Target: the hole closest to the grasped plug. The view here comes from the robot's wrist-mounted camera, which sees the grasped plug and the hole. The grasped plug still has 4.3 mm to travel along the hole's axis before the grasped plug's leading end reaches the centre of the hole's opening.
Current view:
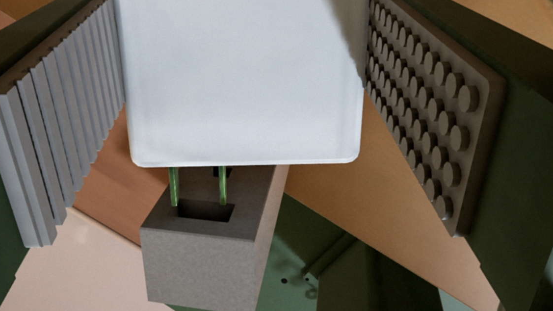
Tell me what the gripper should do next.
Tilt the grasped plug's rear end 5° to the near side, pivoting on its leading end. Twist it 12° clockwise, as seen from its rear end. Move the grasped plug 2.0 mm to the far side. Then guide it straight in.

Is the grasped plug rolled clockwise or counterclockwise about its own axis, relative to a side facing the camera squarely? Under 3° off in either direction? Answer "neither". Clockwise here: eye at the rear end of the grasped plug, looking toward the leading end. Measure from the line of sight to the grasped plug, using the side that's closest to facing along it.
Clockwise

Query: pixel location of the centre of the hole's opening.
(201, 209)

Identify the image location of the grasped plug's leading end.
(199, 200)

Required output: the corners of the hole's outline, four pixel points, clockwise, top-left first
(177, 198), (235, 204), (228, 222), (166, 215)

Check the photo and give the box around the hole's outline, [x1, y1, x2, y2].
[166, 198, 235, 222]

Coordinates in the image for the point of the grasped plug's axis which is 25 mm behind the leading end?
(194, 110)

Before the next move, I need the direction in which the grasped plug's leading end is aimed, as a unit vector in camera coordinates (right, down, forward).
[0.02, 0.93, 0.36]

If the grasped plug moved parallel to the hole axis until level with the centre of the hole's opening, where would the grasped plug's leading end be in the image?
(200, 213)
